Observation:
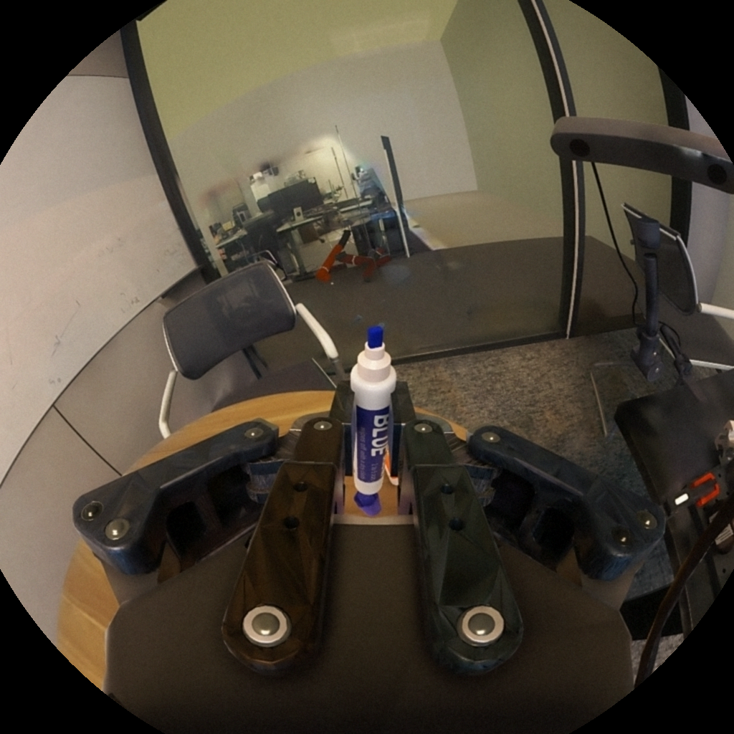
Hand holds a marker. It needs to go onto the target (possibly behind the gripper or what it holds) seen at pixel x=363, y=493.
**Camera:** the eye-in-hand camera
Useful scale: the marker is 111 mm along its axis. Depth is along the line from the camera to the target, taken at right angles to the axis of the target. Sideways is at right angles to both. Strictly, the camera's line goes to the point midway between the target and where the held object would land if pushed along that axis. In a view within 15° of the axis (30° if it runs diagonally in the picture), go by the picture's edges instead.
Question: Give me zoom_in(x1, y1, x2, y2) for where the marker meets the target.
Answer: zoom_in(320, 450, 420, 550)
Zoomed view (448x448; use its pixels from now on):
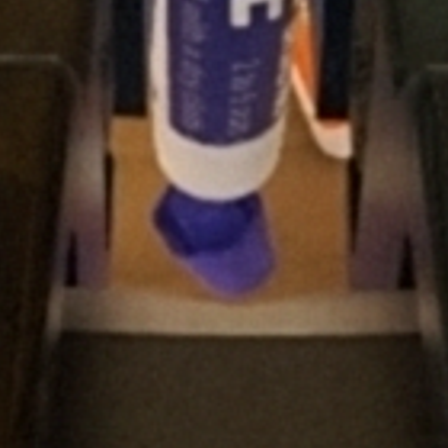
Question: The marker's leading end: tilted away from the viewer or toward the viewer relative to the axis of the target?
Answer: away
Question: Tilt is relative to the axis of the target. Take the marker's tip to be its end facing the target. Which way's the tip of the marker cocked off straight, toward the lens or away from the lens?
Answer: Away
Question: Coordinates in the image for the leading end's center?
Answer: [217, 146]
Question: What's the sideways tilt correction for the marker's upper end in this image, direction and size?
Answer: Left, 13°
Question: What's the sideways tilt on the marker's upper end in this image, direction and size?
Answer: Right, 13°
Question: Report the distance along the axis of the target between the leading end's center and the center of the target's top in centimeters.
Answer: 4.1 cm
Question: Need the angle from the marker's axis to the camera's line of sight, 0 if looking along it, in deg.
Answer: 26
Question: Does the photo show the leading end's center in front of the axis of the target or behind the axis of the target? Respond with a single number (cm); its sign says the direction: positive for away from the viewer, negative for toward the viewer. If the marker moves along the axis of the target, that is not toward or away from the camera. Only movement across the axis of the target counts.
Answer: -1.9
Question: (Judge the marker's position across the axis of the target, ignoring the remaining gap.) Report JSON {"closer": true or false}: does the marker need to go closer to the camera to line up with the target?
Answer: {"closer": false}
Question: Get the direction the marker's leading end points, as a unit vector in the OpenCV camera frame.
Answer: [-0.02, 0.75, 0.66]
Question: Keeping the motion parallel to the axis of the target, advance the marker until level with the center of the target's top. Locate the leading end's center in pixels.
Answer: [280, 259]
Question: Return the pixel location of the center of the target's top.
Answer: [197, 195]
